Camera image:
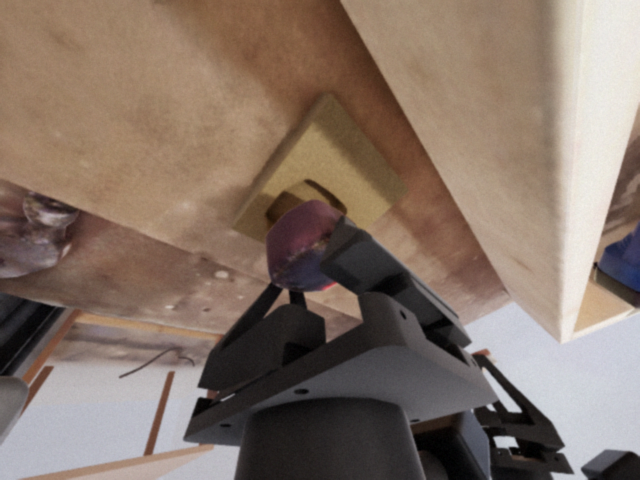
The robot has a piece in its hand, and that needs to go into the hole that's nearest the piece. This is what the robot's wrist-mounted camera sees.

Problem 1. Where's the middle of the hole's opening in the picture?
(307, 217)
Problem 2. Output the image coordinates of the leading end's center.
(311, 233)
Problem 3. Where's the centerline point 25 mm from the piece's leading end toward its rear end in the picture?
(319, 258)
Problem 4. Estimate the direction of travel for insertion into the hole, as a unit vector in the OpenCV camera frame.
[-0.22, -0.65, 0.73]
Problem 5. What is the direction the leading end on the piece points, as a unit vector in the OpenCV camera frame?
[-0.26, -0.73, 0.63]
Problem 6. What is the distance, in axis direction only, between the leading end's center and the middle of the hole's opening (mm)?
22.6 mm
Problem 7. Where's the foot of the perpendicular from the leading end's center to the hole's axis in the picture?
(312, 233)
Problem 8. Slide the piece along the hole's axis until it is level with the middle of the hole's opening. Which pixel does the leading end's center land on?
(306, 217)
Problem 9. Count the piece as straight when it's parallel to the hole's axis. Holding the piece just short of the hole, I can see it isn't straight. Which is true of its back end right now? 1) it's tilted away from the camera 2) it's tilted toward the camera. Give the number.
1
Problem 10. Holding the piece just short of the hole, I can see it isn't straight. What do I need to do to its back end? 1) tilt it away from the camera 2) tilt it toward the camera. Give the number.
2
